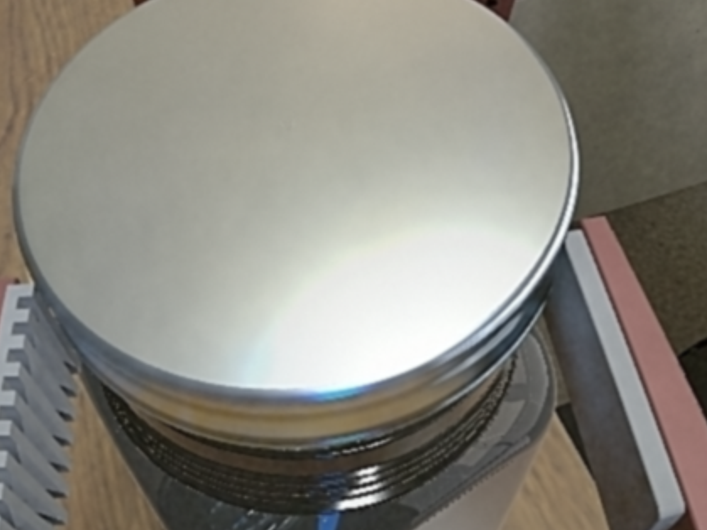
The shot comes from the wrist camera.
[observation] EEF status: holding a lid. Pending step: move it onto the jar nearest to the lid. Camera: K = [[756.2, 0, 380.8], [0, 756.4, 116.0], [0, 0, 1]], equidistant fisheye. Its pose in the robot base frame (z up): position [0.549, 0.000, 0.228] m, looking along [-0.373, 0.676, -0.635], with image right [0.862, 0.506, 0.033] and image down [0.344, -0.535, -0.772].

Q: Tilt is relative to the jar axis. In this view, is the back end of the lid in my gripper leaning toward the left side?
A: Yes
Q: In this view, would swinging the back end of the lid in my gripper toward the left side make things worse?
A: Yes
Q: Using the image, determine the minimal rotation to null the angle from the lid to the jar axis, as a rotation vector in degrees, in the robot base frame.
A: [-7, -2, 0]
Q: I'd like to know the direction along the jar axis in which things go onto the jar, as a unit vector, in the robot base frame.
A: [0.00, 0.00, -1.00]
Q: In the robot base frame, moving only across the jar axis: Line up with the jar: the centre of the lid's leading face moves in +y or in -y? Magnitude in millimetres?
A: 0.0 mm
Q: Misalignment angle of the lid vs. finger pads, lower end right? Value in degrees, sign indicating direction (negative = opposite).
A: 0
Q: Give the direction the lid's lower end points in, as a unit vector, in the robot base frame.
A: [-0.03, 0.13, -0.99]
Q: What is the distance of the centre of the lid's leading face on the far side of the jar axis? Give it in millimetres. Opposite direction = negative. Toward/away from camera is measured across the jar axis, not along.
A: -0.3
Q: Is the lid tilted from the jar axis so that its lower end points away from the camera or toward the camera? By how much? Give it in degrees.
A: 7 deg away
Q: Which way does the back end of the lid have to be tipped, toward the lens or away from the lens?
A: Away from the lens
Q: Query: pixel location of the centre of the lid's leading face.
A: [298, 195]
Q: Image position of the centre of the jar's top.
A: [300, 252]
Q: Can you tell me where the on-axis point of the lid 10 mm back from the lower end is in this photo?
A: [292, 154]
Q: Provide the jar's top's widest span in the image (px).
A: 444
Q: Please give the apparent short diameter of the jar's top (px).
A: 346
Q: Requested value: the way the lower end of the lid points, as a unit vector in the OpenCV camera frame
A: [0.00, 0.69, 0.73]
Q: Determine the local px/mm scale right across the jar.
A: 5.9
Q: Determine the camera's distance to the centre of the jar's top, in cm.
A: 12.9 cm
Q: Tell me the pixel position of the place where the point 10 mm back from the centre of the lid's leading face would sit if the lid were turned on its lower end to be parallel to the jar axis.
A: [295, 148]
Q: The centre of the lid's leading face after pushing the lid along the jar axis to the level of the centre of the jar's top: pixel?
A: [302, 253]
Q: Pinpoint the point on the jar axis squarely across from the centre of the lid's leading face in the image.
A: [296, 194]
